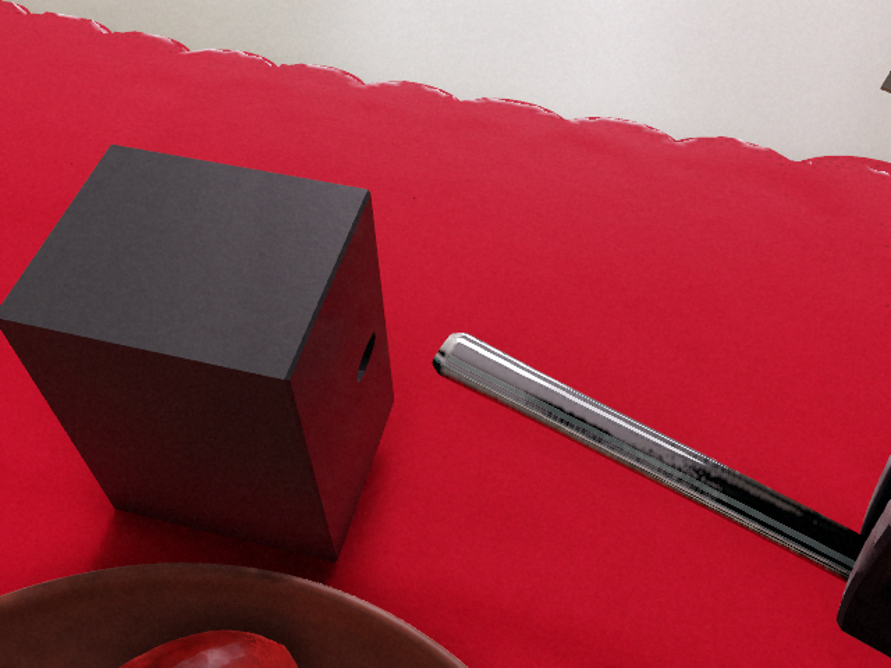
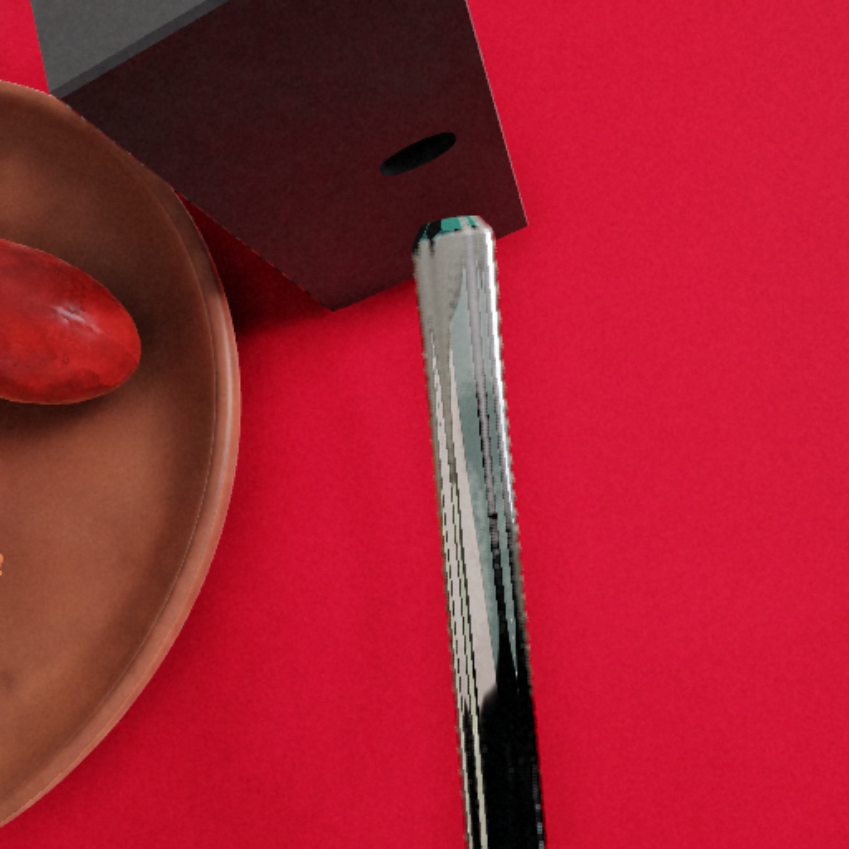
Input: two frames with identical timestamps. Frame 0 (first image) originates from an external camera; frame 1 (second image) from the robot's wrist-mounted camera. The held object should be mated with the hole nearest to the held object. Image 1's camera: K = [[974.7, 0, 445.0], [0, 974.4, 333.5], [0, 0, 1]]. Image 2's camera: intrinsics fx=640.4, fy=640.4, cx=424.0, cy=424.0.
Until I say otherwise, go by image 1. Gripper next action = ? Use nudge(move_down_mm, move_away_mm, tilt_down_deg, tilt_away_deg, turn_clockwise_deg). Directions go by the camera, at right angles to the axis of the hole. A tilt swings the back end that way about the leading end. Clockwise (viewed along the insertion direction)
nudge(4.5, 4.2, -16, 5, 0)
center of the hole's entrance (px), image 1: (366, 356)
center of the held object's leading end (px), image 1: (442, 348)
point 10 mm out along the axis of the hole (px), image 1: (415, 366)
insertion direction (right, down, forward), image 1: [-0.97, -0.19, 0.17]
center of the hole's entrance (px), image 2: (417, 154)
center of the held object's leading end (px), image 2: (451, 222)
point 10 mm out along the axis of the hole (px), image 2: (439, 214)
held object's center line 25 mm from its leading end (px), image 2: (466, 420)
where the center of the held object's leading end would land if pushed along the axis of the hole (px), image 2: (414, 124)
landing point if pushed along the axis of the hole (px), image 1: (366, 332)
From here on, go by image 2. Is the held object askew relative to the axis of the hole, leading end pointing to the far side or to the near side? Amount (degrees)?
6° to the near side
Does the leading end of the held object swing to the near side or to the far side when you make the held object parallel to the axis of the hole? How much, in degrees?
6° to the far side
